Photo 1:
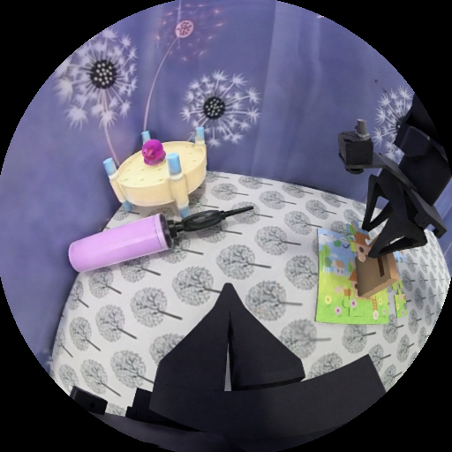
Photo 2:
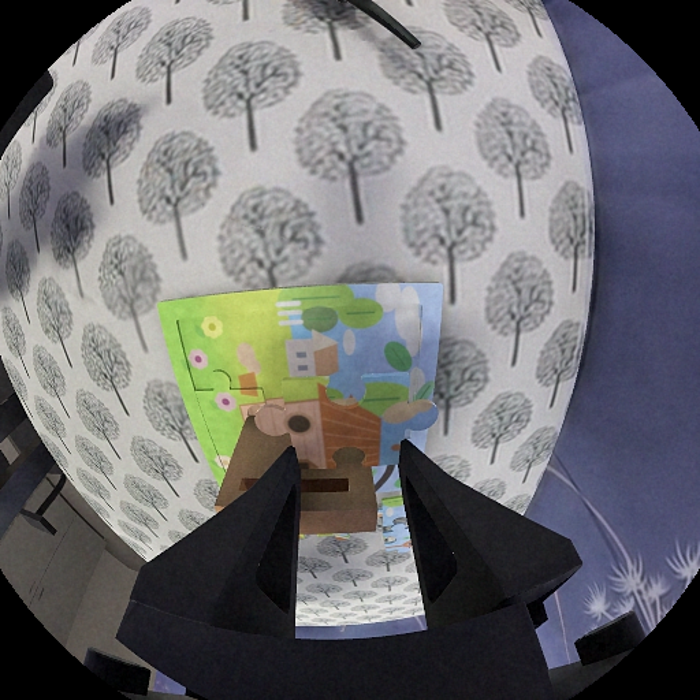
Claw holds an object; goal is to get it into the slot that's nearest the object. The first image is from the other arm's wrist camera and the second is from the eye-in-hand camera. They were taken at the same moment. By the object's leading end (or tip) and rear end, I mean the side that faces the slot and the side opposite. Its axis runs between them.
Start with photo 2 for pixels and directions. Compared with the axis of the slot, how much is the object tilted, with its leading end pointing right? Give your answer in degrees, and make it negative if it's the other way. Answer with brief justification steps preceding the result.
Leading end at (349, 466)
30 mm back along its center line: (347, 407)
If it were straight, that would be at (347, 406)
The difference has a component of 0.1 px right
At about 2.91 px/mm, that's 0.1 / 2.91 = 0.0 mm
Its rear end leans asin(0.0 / 30) = 0° that way
=> 0
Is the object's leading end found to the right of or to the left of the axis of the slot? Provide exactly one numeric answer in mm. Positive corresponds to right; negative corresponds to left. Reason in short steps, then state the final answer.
Leading end at (349, 466), slot at (292, 485)
Gap along the axis ≈ 10.4 mm
Pushed straight in, it lands at (349, 482)
Its miss has a component of 56.7 px right
Scale that way ≈ 2.35 px/mm
Offset = 56.7 / 2.35 = 24.1 mm
=> 24.1
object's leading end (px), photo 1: (370, 243)
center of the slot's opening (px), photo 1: (379, 259)
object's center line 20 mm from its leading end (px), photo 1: (360, 239)
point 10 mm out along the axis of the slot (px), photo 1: (374, 258)
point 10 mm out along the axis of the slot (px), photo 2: (289, 470)
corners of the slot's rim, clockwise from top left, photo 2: (242, 477), (348, 477), (349, 491), (238, 490)
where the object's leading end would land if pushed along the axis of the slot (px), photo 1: (375, 244)
